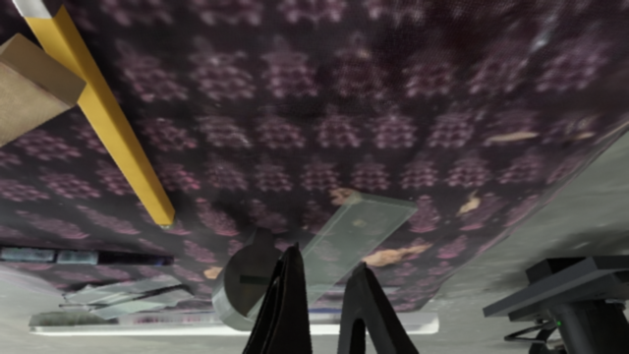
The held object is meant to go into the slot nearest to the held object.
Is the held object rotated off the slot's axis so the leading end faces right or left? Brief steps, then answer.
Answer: Leading end at x=271, y=317
50 mm back along its center line: x=314, y=273
If it were straight, that would be at x=312, y=294
The difference has a component of 3.5 px right
At about 2.15 px/mm, that's 3.5 / 2.15 = 1.6 mm
Its back end leans asin(1.6 / 50) = 2° that way, so its leading end points left
Answer: left
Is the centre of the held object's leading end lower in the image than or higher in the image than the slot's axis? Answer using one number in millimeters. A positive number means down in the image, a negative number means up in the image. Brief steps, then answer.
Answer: Leading end at x=271, y=317, slot at x=263, y=280
Gap along the axis ≈ 18.2 mm
Pushed straight in, it lands at x=260, y=323
Its miss has a component of 42.2 px down in the image
Scale that way ≈ 1.78 px/mm
Offset = 42.2 / 1.78 = 23.7 mm
Answer: +23.7
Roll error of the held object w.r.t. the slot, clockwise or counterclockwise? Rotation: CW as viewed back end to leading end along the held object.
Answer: counterclockwise
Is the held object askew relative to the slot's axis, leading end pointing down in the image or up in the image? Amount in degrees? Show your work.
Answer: Leading end at x=271, y=317
50 mm back along its center line: x=314, y=273
If it were straight, that would be at x=312, y=294
The difference has a component of 21.8 px up in the image
At about 2.38 px/mm, that's 21.8 / 2.38 = 9.2 mm
Its back end leans asin(9.2 / 50) = 11° that way, so its leading end points down in the image
Answer: down, 11 deg
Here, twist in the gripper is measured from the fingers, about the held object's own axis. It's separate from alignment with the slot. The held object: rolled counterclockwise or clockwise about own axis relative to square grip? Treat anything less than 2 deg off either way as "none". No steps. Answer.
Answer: counterclockwise
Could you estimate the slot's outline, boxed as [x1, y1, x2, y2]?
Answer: [239, 275, 285, 286]
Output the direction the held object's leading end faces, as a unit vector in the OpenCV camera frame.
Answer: [-0.45, 0.63, 0.63]
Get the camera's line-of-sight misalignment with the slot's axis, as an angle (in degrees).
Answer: 23 deg
